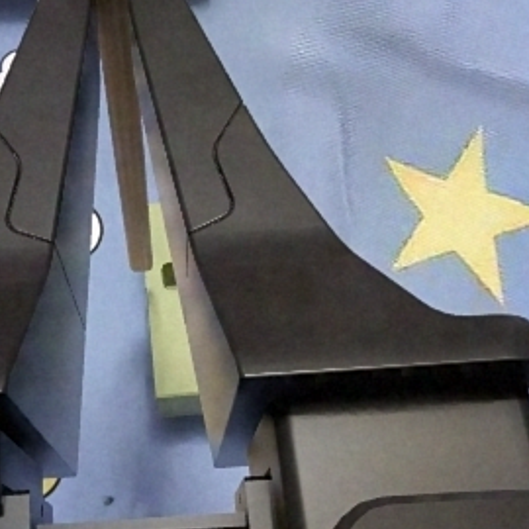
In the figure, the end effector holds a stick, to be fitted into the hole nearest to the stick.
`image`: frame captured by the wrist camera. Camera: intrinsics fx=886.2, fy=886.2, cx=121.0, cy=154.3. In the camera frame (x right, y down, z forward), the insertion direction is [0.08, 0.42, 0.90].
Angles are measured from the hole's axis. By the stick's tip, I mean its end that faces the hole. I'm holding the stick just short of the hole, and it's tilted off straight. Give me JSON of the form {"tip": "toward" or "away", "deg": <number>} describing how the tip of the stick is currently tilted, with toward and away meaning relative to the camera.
{"tip": "toward", "deg": 2}

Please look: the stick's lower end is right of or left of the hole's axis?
left

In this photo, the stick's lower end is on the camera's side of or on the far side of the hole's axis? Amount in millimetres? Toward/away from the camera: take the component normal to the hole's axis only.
camera's side, 1.3 mm

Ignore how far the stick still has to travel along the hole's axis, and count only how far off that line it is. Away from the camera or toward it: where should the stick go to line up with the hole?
Away from it
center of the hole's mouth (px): [176, 275]
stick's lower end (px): [141, 261]
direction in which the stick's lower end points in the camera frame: [0.06, 0.46, 0.89]
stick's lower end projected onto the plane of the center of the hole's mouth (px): [145, 284]
